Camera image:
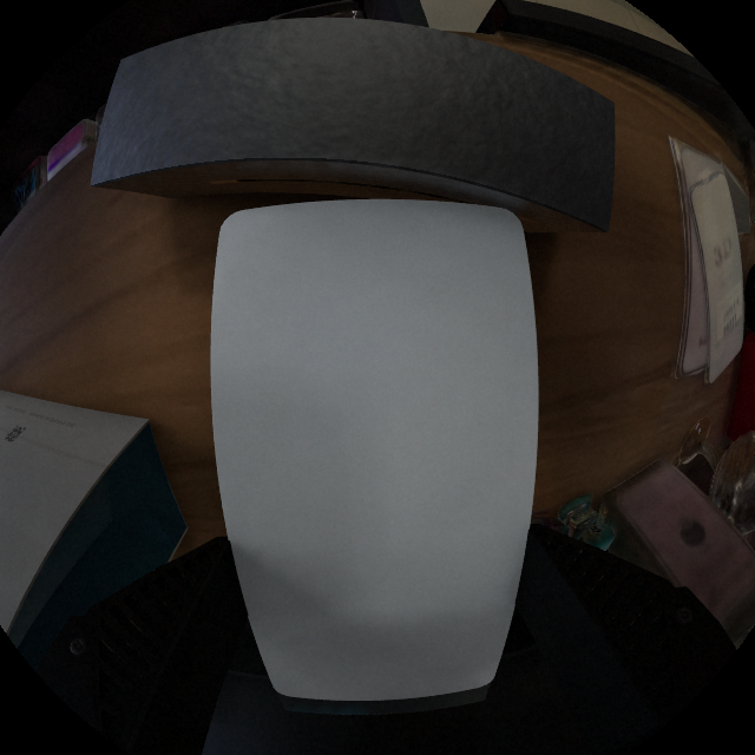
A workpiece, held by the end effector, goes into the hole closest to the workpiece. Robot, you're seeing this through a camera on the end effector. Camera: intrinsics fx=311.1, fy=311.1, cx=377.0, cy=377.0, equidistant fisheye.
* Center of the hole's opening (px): (375,186)
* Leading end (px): (372,201)
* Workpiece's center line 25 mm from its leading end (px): (374,291)
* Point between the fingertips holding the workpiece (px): (379,550)
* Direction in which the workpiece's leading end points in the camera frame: [-0.03, -1.00, 0.00]
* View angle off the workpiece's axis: 57 deg
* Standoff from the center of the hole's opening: 6 mm
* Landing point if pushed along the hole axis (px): (375,180)
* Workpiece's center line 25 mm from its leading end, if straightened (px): (360,293)

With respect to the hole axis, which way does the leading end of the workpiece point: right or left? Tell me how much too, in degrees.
7 deg left

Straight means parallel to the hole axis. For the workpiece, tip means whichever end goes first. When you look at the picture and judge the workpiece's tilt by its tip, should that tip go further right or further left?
The tip should go further right.

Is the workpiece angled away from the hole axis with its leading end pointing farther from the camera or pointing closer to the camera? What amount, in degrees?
23 deg farther

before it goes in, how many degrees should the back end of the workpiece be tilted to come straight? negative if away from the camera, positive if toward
-23°

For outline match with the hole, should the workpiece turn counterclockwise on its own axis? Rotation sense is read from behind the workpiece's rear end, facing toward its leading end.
No

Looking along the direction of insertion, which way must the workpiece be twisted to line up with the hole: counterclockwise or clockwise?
clockwise

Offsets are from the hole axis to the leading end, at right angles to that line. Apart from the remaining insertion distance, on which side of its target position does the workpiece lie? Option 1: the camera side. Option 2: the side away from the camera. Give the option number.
1

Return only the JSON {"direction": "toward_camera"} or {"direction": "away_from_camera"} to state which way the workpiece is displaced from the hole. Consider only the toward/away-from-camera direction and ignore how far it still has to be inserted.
{"direction": "toward_camera"}
